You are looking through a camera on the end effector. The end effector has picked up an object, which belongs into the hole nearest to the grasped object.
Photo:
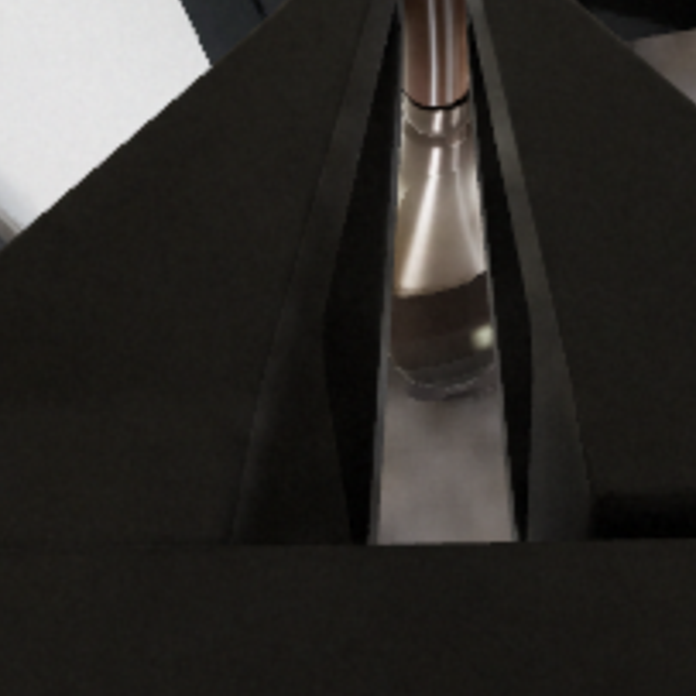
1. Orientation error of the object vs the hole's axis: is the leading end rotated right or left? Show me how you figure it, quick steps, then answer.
Leading end at (459, 382)
50 mm back along its center line: (445, 181)
If it were straight, that would be at (455, 177)
The difference has a component of 10.1 px left
At about 6.92 px/mm, that's 10.1 / 6.92 = 1.5 mm
Its back end leans asin(1.5 / 50) = 2° that way, so its leading end points right
=> Right
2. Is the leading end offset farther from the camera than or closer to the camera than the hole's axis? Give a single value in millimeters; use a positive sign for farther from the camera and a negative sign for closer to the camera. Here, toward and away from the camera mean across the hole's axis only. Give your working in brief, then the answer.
Leading end at (459, 382), hole at (468, 375)
Gap along the axis ≈ 4.4 mm
Pushed straight in, it lands at (459, 398)
Its miss has a component of 23.5 px closer to the camera
Scale that way ≈ 6.39 px/mm
Offset = 23.5 / 6.39 = 3.7 mm
=> -3.7
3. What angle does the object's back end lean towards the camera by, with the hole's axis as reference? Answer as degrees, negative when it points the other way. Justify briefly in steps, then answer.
If it were straight, the object would be seen about 29° from end-on
It's seen about 28° from end-on
Its back end leans 29 - 28 = 1° closer to the camera, so its leading end points farther from the camera
=> 1
